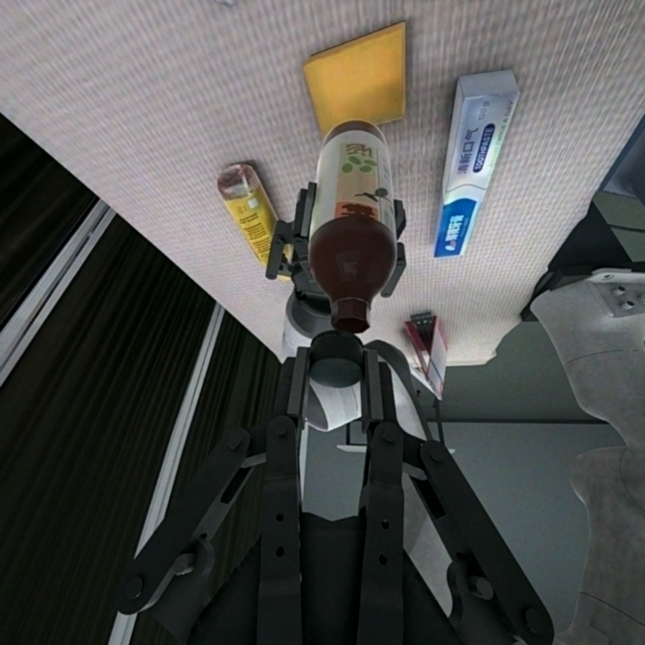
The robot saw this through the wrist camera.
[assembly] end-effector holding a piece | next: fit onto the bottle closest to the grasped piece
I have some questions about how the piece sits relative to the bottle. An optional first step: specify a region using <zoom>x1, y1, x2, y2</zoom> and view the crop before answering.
<zoom>290, 270, 430, 410</zoom>
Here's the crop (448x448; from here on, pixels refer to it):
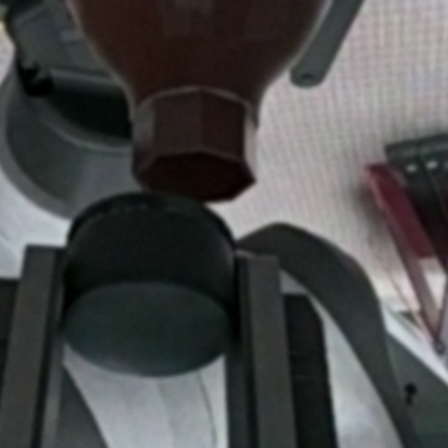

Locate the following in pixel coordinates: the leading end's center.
(150, 248)

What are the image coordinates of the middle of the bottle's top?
(194, 178)

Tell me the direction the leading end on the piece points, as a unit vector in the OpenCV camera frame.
[0.07, -0.72, 0.69]

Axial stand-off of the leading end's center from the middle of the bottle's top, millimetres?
17.2 mm

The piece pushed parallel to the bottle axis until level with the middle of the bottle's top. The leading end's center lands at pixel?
(152, 162)

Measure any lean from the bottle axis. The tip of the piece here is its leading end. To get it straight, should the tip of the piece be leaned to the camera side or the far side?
Lean it 15° to the camera side.

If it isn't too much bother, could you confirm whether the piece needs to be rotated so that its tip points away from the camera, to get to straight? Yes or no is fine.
No

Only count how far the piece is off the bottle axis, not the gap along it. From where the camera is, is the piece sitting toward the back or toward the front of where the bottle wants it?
front

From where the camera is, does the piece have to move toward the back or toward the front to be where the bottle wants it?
back
